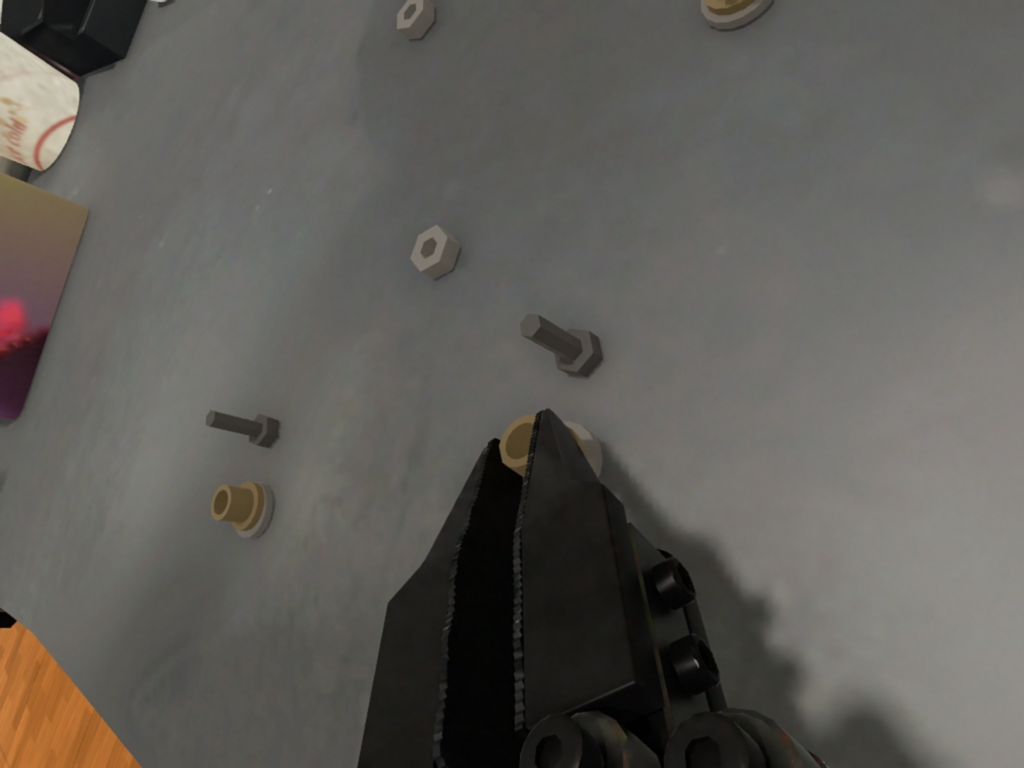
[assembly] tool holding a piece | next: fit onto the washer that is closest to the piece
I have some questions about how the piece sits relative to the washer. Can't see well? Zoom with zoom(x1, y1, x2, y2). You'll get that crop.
zoom(450, 360, 690, 600)
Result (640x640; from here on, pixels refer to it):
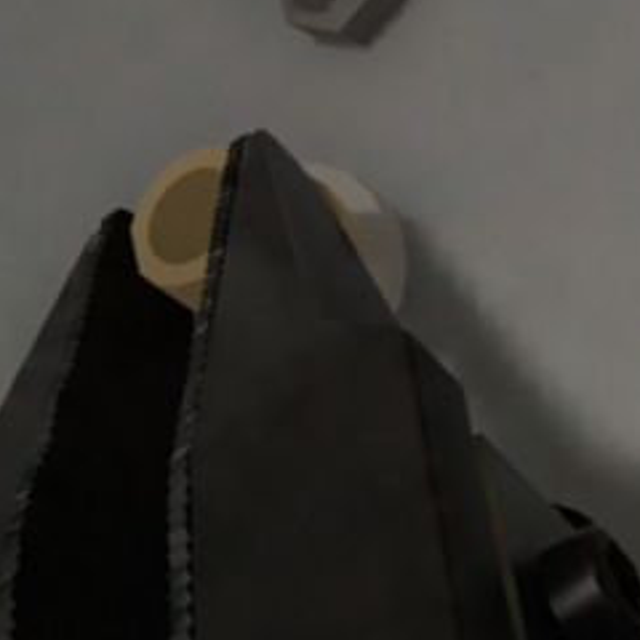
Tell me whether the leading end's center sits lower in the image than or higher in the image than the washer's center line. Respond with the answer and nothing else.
lower
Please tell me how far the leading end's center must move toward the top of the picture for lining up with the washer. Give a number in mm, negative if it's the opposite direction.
1.0
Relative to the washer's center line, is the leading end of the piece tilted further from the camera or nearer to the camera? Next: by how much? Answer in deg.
nearer, 8°
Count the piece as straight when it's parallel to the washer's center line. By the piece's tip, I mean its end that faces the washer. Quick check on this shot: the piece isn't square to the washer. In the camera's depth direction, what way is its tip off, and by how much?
Toward the camera, 8°
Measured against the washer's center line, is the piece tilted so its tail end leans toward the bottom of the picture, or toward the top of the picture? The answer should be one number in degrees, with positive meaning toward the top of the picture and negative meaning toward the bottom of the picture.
13
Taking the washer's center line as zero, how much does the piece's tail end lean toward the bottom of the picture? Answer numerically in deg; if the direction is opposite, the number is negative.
-13
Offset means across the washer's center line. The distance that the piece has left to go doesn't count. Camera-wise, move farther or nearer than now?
Farther
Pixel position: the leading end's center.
(271, 274)
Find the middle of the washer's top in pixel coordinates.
(298, 268)
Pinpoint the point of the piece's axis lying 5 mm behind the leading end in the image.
(227, 242)
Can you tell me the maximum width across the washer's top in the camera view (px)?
215 px
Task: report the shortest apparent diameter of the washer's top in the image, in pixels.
176 px
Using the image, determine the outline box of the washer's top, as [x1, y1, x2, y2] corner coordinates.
[211, 163, 391, 375]
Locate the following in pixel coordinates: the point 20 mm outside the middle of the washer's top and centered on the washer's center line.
(133, 214)
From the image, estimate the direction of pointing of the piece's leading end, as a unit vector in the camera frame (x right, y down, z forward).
[0.61, 0.49, 0.62]
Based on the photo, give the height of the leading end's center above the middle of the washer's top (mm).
11.0 mm
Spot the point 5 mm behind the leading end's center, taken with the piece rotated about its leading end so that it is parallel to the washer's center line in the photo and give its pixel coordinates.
(228, 260)
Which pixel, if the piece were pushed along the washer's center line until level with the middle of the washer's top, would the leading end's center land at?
(355, 300)
